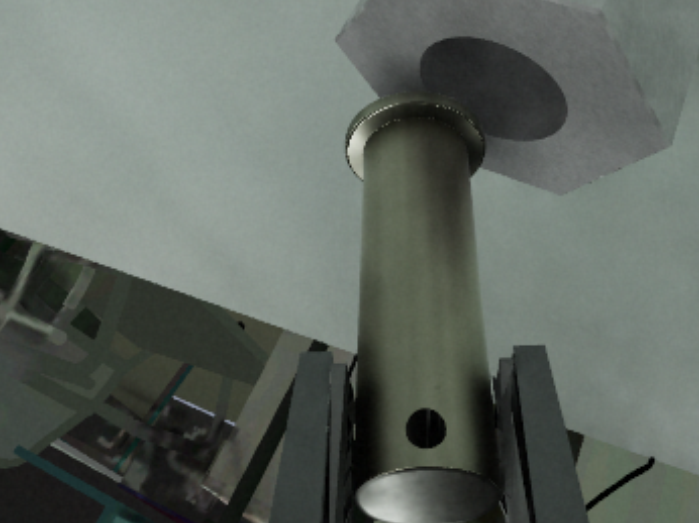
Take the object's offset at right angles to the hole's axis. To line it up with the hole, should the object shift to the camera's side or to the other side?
the camera's side
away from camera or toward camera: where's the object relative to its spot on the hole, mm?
away from camera, 15 mm
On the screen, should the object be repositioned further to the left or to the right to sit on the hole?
It should be repositioned further to the right.
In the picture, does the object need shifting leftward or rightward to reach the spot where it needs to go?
It needs shifting rightward.
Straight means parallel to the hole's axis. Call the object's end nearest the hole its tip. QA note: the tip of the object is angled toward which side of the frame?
Left
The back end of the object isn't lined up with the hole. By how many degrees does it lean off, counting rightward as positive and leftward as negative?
+21.1°
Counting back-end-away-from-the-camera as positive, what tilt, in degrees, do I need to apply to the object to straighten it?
18.1 degrees
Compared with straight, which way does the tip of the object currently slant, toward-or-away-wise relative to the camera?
Away from the camera
